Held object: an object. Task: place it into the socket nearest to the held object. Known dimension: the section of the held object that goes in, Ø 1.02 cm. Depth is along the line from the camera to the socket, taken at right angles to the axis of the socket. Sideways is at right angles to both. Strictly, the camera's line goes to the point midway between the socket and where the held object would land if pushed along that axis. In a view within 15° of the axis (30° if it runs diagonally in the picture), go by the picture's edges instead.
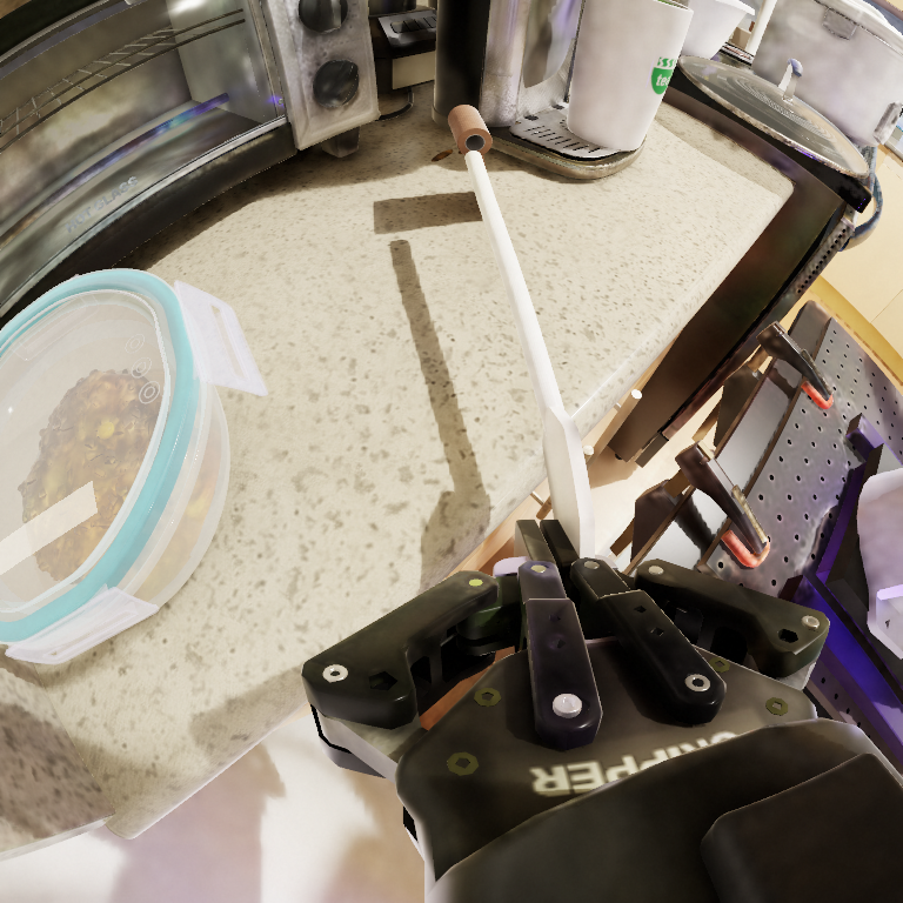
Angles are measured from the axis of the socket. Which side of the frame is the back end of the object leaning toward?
Left
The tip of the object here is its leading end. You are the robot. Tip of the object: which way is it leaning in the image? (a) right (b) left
a
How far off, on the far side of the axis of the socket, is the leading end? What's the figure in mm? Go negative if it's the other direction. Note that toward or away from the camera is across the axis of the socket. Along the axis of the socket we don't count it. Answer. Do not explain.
3
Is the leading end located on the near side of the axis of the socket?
no
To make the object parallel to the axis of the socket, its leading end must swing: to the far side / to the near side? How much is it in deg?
5 degrees to the far side
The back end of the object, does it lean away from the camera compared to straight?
Yes
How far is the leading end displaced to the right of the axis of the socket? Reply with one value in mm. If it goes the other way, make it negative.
-5
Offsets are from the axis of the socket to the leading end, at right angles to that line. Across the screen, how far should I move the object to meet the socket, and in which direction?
5 mm to the right
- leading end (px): [472, 155]
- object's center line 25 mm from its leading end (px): [479, 179]
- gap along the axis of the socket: 10 mm
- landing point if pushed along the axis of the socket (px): [469, 148]
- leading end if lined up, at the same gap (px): [478, 149]
